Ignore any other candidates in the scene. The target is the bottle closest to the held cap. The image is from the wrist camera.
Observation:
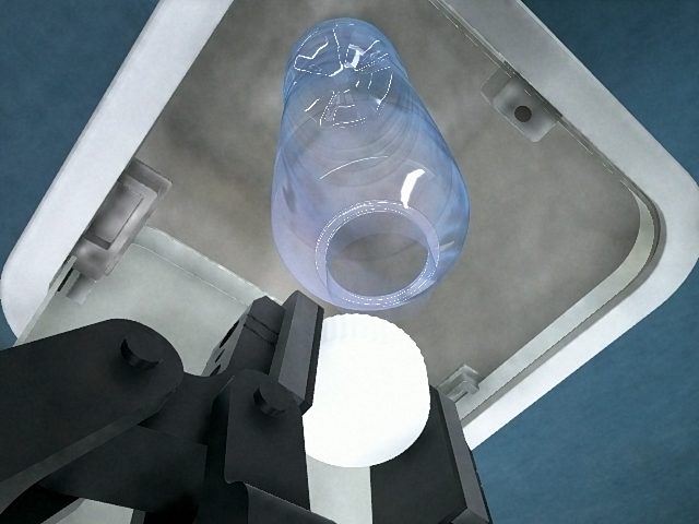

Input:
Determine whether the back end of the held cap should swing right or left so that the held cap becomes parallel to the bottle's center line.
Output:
right
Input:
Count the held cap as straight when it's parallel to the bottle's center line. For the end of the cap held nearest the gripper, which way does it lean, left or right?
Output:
left
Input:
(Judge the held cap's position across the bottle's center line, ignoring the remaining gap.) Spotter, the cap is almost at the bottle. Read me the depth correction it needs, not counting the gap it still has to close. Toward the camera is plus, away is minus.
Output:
+12.8 mm
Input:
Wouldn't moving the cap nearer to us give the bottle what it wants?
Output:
Yes
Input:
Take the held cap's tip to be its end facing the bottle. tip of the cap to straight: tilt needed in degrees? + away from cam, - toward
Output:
-11°
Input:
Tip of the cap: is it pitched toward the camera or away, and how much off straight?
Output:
Away, 11°
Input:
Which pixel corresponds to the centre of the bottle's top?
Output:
[377, 258]
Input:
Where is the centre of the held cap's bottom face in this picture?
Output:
[353, 377]
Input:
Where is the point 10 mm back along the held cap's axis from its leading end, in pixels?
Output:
[353, 405]
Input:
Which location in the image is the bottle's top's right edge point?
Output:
[440, 248]
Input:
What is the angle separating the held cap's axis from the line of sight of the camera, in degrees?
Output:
33
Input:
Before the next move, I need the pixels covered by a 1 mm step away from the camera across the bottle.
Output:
3.4
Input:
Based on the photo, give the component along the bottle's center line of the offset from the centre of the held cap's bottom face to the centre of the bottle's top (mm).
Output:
26.2
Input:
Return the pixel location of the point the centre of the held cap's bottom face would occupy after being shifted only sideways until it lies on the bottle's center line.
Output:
[391, 326]
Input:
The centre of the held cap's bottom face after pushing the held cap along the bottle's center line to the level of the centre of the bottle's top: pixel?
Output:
[346, 305]
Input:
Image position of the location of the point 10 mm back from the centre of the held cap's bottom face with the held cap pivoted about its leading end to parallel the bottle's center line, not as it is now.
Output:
[356, 412]
